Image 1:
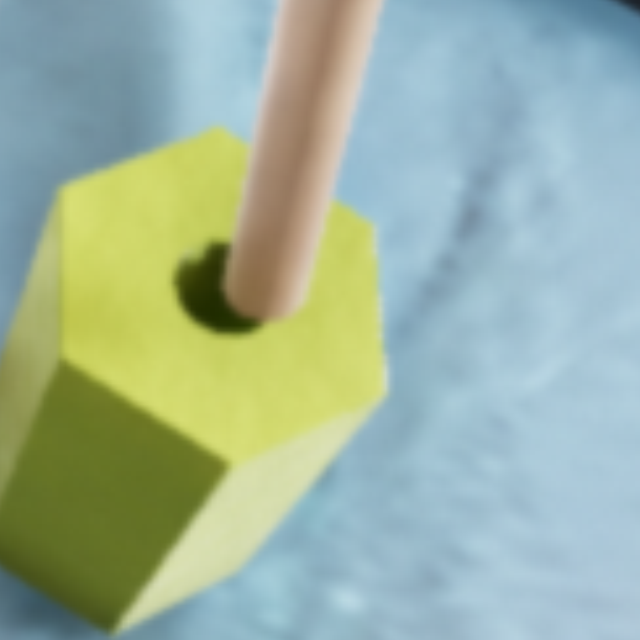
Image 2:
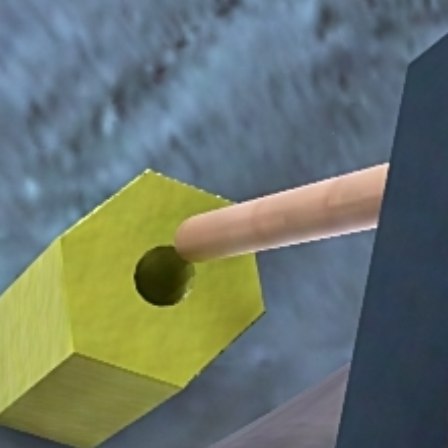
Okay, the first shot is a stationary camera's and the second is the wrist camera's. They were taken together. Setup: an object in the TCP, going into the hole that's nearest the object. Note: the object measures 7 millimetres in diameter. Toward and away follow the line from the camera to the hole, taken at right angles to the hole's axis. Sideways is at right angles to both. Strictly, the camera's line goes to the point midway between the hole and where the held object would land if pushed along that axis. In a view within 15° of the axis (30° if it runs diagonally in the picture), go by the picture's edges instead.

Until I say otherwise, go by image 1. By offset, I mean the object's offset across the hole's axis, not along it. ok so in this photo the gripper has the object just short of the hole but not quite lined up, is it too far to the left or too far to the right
too far to the right

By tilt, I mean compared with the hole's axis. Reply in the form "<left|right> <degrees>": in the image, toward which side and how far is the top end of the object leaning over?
left 12

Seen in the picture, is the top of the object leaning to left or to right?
left

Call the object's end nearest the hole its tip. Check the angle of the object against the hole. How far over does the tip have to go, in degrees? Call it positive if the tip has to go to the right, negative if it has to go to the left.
-12°

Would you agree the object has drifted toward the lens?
Yes

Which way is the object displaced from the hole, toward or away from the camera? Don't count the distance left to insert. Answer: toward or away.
toward

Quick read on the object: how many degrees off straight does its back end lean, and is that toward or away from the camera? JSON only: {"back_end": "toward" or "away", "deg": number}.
{"back_end": "away", "deg": 4}

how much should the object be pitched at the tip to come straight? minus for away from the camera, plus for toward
-4°

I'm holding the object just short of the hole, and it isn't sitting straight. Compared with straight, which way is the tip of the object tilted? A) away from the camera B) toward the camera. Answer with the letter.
B
